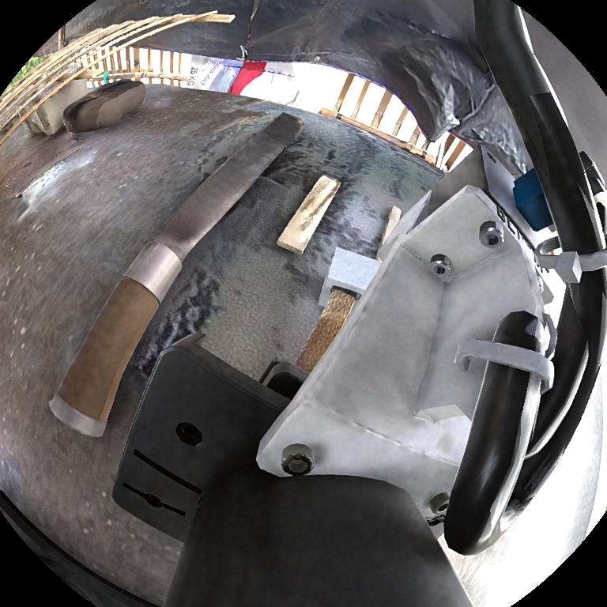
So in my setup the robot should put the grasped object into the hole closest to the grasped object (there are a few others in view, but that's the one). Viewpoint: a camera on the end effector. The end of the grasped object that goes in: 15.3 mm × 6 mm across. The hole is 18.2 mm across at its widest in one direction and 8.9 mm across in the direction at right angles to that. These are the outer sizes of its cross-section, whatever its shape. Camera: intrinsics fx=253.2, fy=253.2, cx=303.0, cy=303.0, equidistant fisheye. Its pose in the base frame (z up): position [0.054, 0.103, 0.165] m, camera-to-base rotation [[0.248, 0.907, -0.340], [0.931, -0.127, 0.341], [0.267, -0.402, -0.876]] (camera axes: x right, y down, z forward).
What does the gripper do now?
Tilt the grasped object's back end 12° right and 7° toward the camera, pivoting on its leading end. Turn it 10° clockwise, as seen from its back end. Then slide it straight in.
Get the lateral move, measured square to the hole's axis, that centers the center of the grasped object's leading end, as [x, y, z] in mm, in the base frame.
[0.2, 0.3, -0.1]
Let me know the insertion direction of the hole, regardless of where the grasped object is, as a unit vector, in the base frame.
[-0.85, 0.53, 0.00]
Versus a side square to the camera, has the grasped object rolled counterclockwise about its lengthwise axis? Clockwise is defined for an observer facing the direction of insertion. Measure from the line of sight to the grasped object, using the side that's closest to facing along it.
yes
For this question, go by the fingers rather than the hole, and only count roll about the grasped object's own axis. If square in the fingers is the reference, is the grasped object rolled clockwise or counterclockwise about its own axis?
counterclockwise
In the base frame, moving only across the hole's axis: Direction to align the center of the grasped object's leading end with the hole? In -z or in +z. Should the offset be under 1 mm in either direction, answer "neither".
neither
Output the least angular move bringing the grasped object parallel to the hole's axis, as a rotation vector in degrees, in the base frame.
[-5, -9, 10]
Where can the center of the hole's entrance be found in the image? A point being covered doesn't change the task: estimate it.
(345,292)
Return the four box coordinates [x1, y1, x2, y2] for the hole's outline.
[332, 286, 359, 299]
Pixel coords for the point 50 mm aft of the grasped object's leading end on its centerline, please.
(310,362)
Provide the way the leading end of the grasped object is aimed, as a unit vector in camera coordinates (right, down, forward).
[0.47, -0.82, 0.32]
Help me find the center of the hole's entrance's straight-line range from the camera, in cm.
17.0 cm
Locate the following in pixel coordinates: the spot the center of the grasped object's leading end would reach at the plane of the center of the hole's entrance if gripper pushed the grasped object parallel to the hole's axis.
(345,292)
